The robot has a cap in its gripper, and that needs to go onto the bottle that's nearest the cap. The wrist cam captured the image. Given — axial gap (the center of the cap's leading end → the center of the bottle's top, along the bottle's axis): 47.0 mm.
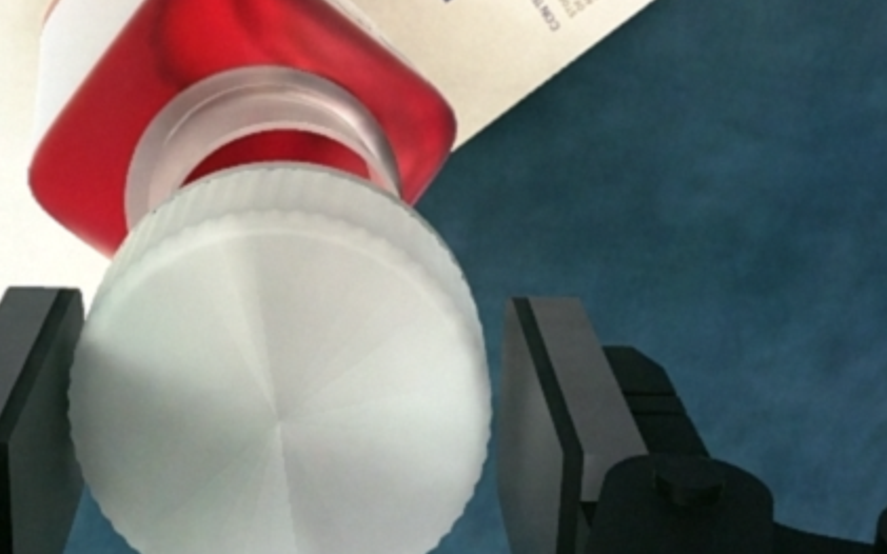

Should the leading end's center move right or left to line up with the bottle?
right
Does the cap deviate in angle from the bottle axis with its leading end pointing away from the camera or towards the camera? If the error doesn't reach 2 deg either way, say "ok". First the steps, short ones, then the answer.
Leading end at [286, 350]
10 mm back along its center line: [283, 386]
If it were straight, that would be at [300, 389]
The difference has a component of 8.0 px towards the camera
At about 9.24 px/mm, that's 8.0 / 9.24 = 0.9 mm
Its tail end leans asin(0.9 / 10) = 5° that way, so its leading end points away from the camera
Final answer: away
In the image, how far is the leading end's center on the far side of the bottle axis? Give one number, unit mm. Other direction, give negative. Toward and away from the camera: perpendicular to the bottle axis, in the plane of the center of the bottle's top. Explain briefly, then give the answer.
Leading end at [286, 350], bottle at [282, 246]
Gap along the axis ≈ 47.0 mm
Pushed straight on, it lands at [238, 216]
Its miss has a component of 43.8 px towards the camera
Scale that way ≈ 7.08 px/mm
Offset = 43.8 / 7.08 = 6.2 mm
Final answer: -6.2
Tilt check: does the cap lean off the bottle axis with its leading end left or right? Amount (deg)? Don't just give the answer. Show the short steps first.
Leading end at [286, 350]
10 mm back along its center line: [283, 386]
If it were straight, that would be at [300, 389]
The difference has a component of 14.6 px left
At about 10.17 px/mm, that's 14.6 / 10.17 = 1.4 mm
Its tail end leans asin(1.4 / 10) = 8° that way, so its leading end points right
Final answer: right, 8 deg
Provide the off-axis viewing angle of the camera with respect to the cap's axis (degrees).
21 deg
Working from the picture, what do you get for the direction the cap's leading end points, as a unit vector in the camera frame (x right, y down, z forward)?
[0.01, -0.28, 0.96]
